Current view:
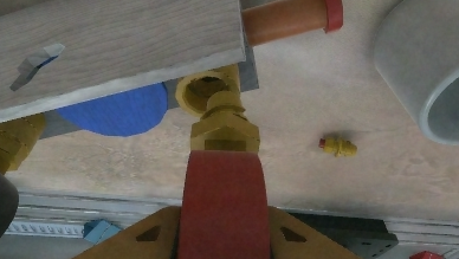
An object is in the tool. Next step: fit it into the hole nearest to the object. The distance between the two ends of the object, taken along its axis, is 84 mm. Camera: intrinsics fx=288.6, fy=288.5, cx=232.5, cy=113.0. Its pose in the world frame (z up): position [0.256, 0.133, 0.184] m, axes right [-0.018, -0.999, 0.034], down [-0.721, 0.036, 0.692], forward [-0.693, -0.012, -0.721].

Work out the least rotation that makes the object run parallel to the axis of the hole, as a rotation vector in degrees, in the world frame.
[1, -3, 0]

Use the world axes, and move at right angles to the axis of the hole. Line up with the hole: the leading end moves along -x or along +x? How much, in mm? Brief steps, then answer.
Move right ≈ -7.5 mm, along [-0.07, -1.00, 0.00]
Move to the far side ≈ 3.2 mm, along [-1.00, 0.07, 0.00]
x: -7.5 × -0.07 + 3.2 × -1.0 = -2.7 mm
Answer: -x, 2.7 mm

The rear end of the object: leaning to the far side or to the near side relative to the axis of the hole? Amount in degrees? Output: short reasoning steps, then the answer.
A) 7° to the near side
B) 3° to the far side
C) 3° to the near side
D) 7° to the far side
Leading end at (224, 102)
50 mm back along its center line: (224, 206)
If it were straight, that would be at (226, 211)
The difference has a component of 4.7 px to the near side
At about 1.63 px/mm, that's 4.7 / 1.63 = 2.9 mm
Its rear end leans asin(2.9 / 50) = 3° that way, so its leading end points to the far side
Answer: C

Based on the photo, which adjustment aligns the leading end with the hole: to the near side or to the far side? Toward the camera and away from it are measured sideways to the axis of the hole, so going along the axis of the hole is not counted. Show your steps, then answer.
Leading end at (224, 102), hole at (207, 96)
Gap along the axis ≈ 7.9 mm
Pushed straight in, it lands at (224, 91)
Its miss has a component of 5.4 px to the near side
Scale that way ≈ 1.69 px/mm
Offset = 5.4 / 1.69 = 3.2 mm
Answer: Far side

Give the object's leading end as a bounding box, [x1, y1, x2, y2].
[207, 89, 241, 115]

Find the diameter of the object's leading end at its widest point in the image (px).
34 px

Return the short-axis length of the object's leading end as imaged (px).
26 px

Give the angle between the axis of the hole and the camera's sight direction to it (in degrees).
40°

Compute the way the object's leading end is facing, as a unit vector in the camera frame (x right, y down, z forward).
[-0.02, -0.65, 0.76]

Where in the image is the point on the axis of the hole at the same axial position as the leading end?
(207, 108)

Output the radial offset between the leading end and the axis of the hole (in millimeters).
8.1 mm
